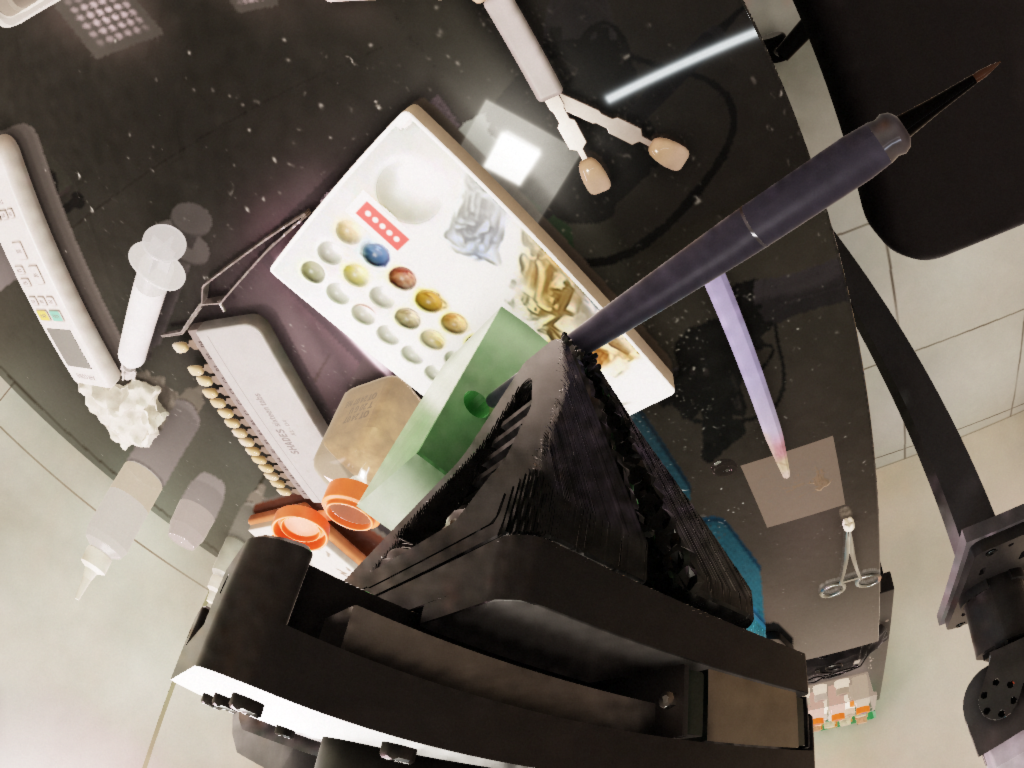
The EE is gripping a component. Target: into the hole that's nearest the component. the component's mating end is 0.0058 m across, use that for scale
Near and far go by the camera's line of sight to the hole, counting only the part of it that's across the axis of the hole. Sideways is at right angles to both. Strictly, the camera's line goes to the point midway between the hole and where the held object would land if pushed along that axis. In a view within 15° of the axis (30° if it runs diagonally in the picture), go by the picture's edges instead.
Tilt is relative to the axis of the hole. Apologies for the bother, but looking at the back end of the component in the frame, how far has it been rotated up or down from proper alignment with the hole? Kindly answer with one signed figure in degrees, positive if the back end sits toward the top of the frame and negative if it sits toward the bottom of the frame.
-4°
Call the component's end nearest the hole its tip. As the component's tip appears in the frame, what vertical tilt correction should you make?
Tip tilted down
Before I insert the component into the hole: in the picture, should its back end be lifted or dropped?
Lifted
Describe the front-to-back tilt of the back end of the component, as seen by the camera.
Leaning toward the camera
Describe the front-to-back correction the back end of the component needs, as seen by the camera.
Leaning away from the camera
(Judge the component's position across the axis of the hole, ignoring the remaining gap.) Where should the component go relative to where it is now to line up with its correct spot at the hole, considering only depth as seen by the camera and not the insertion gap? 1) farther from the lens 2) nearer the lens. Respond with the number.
2
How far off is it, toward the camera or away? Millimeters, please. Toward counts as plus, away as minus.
-5 mm
